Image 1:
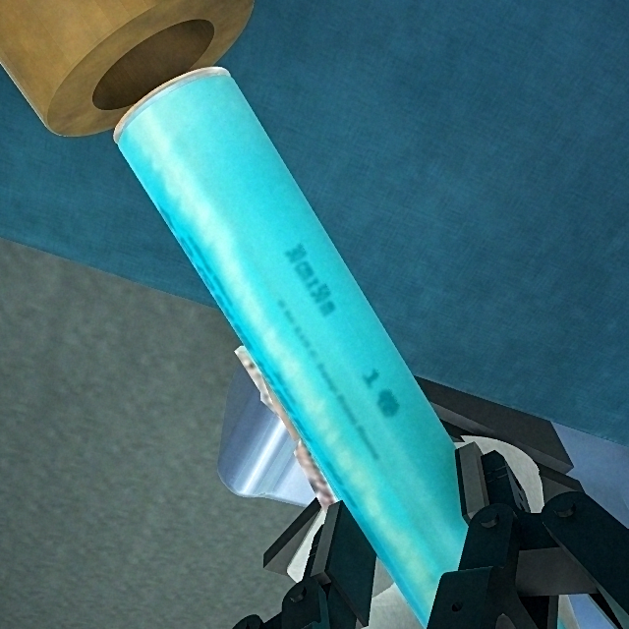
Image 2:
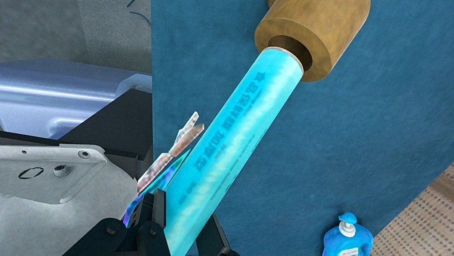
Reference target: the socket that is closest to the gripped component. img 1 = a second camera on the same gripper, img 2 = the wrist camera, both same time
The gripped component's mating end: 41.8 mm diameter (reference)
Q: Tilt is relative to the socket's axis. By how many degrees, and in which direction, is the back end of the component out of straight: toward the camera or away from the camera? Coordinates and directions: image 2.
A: 4°, toward the camera
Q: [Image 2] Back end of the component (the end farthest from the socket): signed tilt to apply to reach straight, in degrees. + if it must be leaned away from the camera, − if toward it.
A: 4°
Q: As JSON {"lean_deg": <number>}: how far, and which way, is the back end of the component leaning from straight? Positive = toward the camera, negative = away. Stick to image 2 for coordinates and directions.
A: {"lean_deg": 4}
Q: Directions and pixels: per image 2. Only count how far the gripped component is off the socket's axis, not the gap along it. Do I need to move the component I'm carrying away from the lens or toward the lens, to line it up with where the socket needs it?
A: I need to move it away from the lens.
